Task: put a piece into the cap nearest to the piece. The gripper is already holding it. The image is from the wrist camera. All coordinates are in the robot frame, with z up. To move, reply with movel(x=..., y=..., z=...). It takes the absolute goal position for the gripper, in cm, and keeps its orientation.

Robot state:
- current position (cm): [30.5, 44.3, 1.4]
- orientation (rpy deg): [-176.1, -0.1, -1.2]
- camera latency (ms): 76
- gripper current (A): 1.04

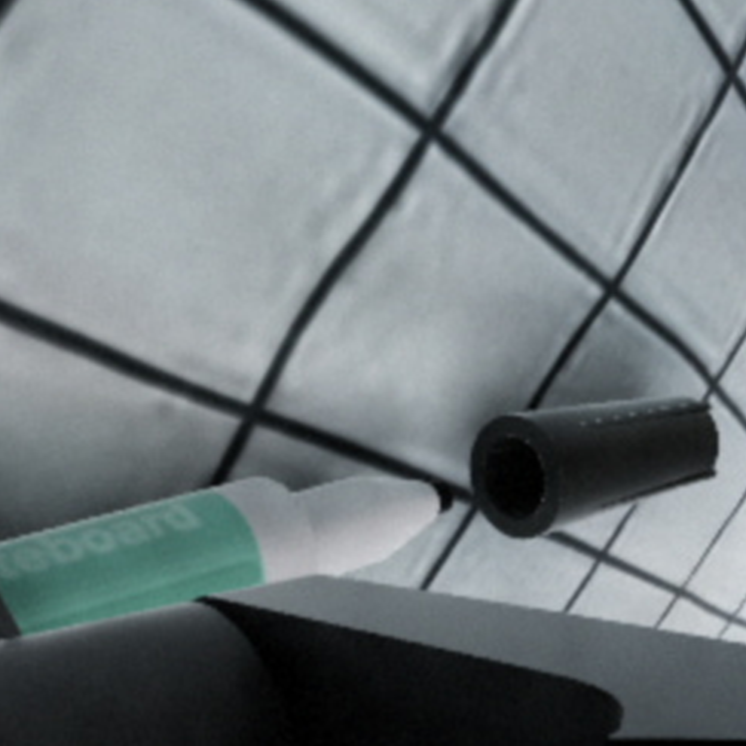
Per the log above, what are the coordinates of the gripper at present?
[30.5, 44.3, 1.4]
